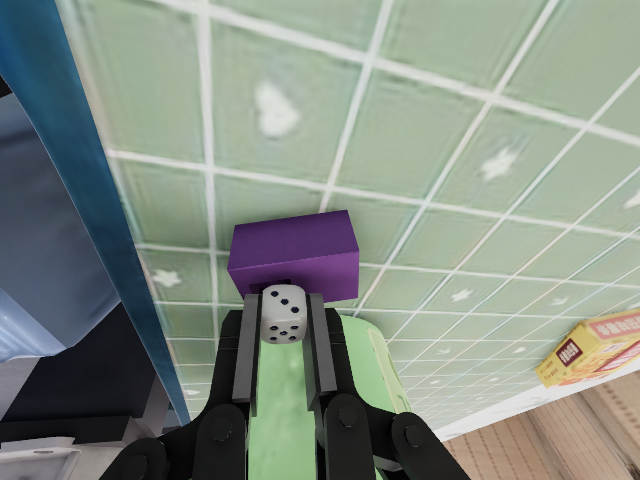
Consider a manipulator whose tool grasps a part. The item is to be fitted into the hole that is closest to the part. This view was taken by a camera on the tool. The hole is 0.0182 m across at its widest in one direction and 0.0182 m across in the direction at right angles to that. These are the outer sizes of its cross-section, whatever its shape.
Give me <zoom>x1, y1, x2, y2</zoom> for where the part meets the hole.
<zoom>240, 230, 350, 340</zoom>
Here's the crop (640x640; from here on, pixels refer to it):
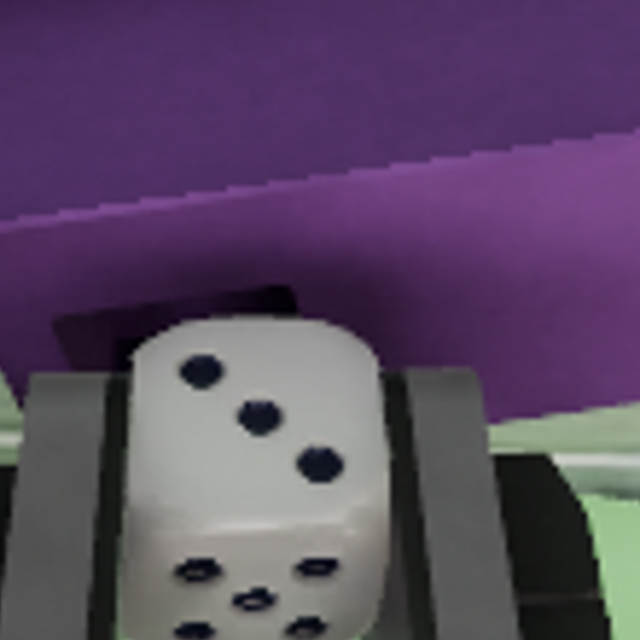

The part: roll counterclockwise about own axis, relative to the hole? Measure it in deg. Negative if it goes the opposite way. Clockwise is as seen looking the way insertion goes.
-14

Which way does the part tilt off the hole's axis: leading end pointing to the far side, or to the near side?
Far side

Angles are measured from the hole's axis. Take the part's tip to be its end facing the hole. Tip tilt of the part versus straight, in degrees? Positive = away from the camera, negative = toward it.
+4°

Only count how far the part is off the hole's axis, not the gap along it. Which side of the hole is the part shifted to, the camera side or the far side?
The camera side, 4.4 mm.

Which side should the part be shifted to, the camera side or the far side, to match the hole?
The far side, 4.4 mm.

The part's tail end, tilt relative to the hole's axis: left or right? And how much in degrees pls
0 degrees

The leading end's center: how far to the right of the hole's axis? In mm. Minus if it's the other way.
4.1

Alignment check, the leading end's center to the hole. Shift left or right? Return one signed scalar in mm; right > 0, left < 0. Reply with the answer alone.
-4.1
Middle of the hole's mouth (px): (194, 368)
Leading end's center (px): (249, 387)
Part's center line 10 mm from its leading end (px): (252, 505)
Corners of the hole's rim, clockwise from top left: (46, 317), (291, 282), (328, 414), (108, 446)
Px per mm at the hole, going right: 13.0
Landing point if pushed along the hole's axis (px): (248, 334)
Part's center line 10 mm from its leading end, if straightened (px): (251, 510)
